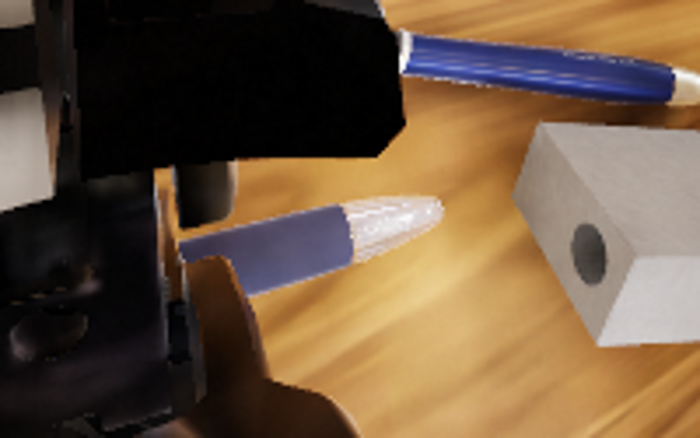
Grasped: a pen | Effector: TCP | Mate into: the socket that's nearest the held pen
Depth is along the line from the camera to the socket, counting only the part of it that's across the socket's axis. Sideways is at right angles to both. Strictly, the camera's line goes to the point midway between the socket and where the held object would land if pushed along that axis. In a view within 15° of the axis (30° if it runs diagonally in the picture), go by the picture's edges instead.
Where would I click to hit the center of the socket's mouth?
(588, 253)

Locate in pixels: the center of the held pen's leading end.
(438, 208)

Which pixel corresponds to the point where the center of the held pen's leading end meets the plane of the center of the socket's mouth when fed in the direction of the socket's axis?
(593, 211)

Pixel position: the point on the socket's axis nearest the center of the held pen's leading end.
(432, 254)

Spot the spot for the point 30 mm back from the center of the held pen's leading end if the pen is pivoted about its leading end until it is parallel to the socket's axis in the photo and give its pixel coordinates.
(264, 206)

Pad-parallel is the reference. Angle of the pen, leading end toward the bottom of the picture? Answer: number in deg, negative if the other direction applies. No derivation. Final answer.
0

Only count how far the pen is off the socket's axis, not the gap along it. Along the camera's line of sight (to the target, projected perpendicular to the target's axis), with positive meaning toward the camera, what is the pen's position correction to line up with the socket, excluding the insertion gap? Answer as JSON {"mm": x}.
{"mm": -3.1}

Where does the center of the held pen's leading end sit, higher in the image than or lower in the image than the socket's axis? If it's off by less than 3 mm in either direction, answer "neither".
higher

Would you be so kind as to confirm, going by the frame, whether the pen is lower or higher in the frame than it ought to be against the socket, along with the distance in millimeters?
Higher, 7.4 mm

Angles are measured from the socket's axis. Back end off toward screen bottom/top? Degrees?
Toward screen bottom, 14°
